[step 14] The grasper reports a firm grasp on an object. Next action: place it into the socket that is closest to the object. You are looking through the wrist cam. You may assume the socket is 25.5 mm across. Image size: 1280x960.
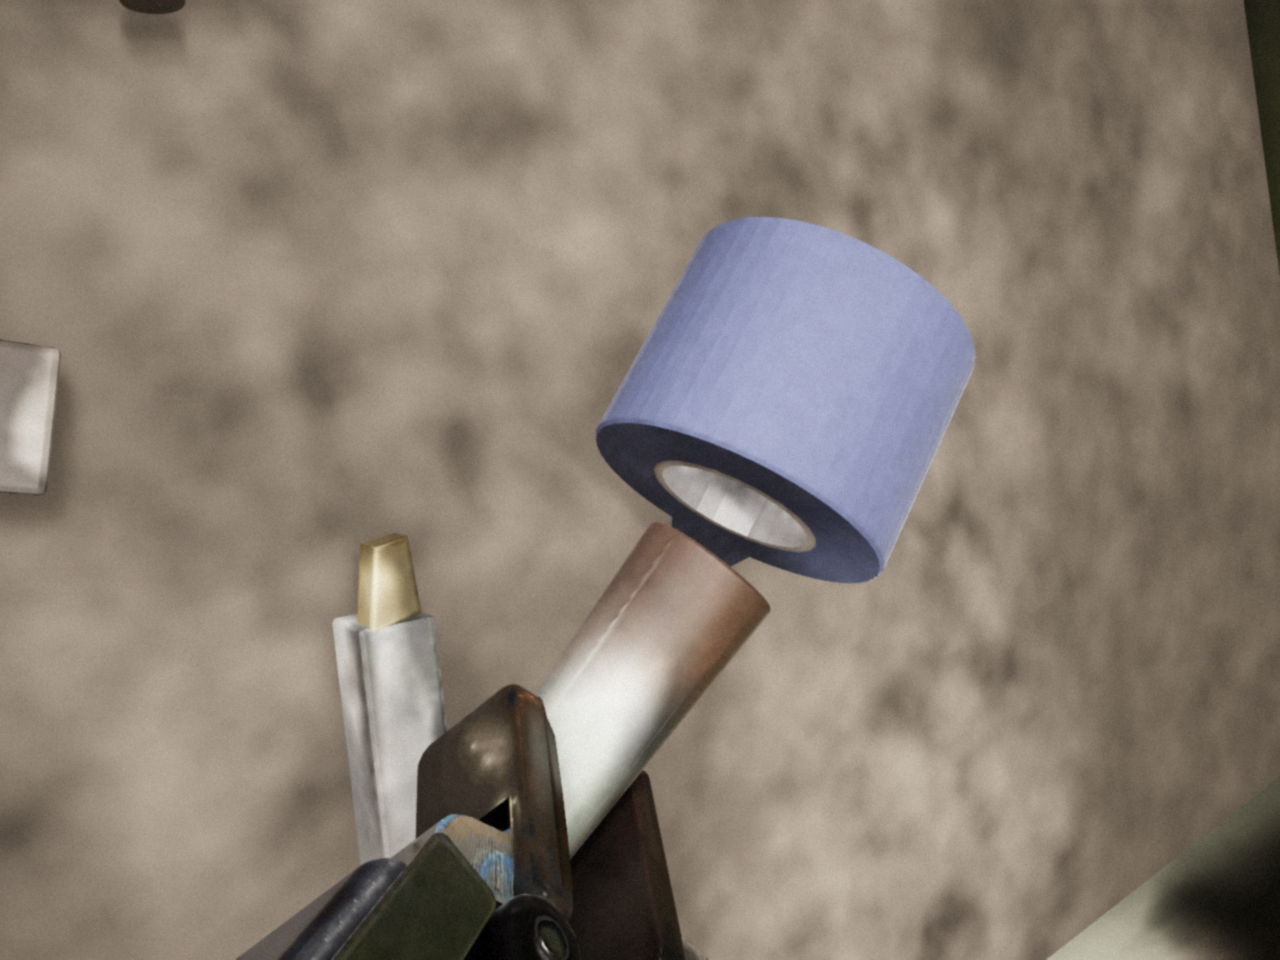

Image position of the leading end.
(711, 564)

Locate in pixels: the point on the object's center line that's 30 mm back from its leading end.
(592, 724)

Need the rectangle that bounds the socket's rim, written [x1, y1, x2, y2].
[662, 465, 806, 547]

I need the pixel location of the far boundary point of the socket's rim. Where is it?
(724, 526)

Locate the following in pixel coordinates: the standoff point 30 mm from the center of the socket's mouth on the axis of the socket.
(649, 676)

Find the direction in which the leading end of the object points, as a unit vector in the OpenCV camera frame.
[0.60, -0.78, 0.15]

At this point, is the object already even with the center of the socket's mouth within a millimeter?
No

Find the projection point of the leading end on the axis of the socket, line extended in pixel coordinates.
(703, 567)

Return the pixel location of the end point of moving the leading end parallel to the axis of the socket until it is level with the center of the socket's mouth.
(742, 503)

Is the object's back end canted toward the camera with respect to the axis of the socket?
No

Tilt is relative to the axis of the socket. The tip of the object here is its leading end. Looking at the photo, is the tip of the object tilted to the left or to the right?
To the right.

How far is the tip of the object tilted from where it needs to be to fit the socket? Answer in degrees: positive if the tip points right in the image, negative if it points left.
+10°

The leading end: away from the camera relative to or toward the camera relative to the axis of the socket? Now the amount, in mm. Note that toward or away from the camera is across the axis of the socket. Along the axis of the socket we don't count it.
Toward, 4 mm

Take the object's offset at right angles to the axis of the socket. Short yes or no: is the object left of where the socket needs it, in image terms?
No
